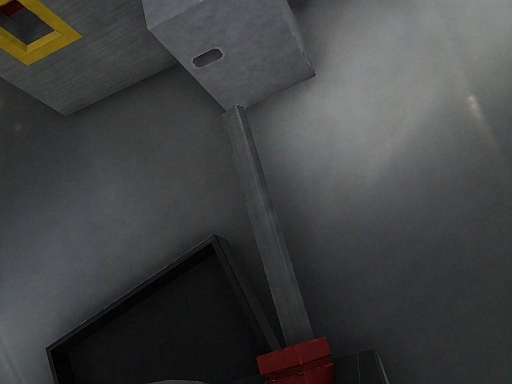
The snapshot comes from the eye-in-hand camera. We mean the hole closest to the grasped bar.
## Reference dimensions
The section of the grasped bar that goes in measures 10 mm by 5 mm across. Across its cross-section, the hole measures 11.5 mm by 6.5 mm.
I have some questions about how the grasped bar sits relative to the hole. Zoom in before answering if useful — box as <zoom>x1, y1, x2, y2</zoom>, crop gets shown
<zoom>120, 0, 340, 220</zoom>
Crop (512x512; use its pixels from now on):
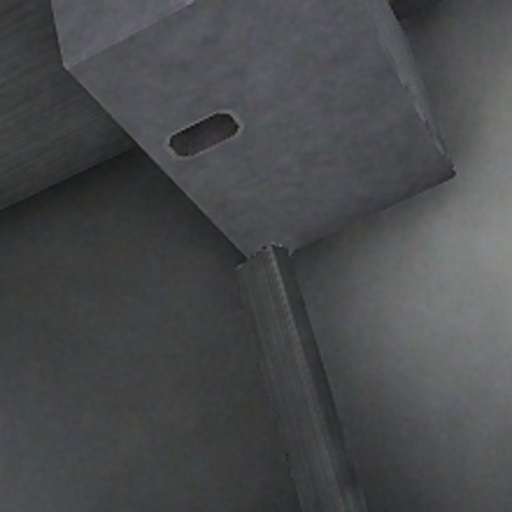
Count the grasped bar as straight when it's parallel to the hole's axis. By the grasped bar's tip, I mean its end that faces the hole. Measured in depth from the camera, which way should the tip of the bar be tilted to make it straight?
Away from the camera
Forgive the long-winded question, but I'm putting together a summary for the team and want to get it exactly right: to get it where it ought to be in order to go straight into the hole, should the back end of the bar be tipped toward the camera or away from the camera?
Toward
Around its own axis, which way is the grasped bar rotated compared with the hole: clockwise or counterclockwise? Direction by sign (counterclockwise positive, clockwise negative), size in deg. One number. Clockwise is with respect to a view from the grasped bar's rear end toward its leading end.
25
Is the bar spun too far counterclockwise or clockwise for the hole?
Counterclockwise
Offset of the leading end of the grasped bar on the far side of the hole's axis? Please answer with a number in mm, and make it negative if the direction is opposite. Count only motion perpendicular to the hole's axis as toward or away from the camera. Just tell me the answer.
2.7
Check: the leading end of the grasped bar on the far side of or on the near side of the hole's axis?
far side
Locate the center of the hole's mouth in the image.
[203, 135]
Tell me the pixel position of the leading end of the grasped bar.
[259, 256]
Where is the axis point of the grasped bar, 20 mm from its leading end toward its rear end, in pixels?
[292, 368]
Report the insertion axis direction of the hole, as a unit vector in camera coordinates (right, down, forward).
[-0.23, -0.88, 0.42]
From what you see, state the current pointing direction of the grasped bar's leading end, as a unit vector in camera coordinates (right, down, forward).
[-0.27, -0.91, 0.30]
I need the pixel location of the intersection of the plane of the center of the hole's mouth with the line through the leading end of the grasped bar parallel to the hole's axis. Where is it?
[228, 140]
